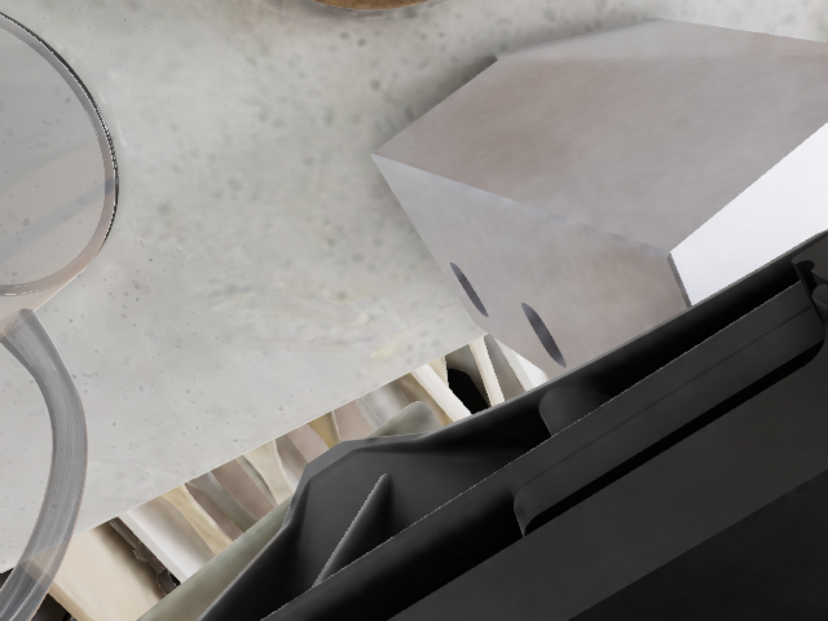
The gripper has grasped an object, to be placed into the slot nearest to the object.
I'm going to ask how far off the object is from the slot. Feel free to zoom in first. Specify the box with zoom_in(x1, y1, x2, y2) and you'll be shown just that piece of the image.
zoom_in(400, 240, 650, 490)
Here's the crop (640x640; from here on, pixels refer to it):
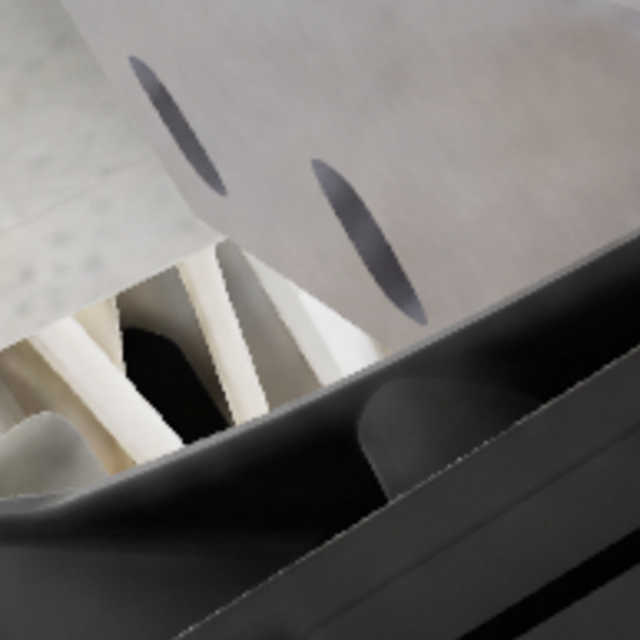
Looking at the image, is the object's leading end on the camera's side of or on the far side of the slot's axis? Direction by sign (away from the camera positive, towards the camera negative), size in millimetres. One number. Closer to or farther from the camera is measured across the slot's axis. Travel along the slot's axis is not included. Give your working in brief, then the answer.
Leading end at (101, 467), slot at (369, 243)
Gap along the axis ≈ 35.4 mm
Pushed straight in, it lands at (386, 234)
Its miss has a component of 18.5 px towards the camera
Scale that way ≈ 2.67 px/mm
Offset = 18.5 / 2.67 = 6.9 mm
So: -6.9
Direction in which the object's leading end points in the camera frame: [0.80, -0.59, 0.15]
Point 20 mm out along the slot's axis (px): (216, 368)
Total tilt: 2°
